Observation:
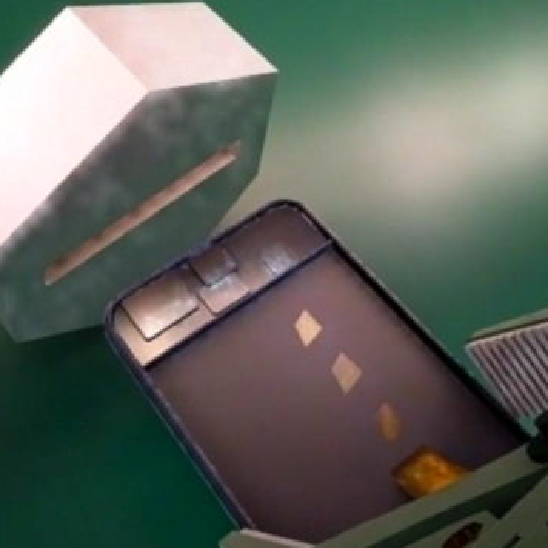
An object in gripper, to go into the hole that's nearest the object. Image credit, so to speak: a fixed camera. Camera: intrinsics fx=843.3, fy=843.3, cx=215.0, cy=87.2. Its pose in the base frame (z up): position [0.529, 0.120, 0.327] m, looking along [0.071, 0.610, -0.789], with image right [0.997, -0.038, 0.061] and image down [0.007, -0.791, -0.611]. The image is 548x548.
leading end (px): (196, 250)
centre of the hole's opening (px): (148, 208)
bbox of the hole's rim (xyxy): [42, 137, 241, 287]
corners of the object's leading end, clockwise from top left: (104, 300), (279, 192), (278, 205), (106, 313)
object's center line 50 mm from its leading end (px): (299, 373)
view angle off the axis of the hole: 66.9°
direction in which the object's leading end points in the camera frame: [-0.59, -0.58, 0.56]
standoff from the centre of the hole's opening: 2.19 cm
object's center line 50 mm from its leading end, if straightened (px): (306, 374)
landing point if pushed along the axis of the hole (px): (153, 202)

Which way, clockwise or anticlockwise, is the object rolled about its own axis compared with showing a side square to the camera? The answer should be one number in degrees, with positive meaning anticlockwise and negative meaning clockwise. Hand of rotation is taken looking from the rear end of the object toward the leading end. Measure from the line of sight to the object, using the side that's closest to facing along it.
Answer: -19.7

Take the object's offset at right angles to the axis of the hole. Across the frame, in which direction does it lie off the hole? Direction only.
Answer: right

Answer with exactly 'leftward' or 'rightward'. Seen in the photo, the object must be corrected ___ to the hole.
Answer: leftward

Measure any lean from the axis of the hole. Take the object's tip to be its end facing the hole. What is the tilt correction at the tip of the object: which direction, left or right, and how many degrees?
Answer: Left, 1.7°

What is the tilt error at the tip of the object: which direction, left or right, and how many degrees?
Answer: Right, 1.7°

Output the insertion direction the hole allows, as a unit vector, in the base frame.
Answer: [-0.62, 0.79, 0.00]

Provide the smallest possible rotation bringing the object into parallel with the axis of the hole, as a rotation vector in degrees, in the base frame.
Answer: [5, 4, 4]

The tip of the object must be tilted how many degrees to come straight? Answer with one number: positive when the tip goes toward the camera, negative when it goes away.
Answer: +7.7°

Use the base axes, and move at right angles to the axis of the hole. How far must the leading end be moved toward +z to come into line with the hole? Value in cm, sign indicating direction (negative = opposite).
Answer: -0.21
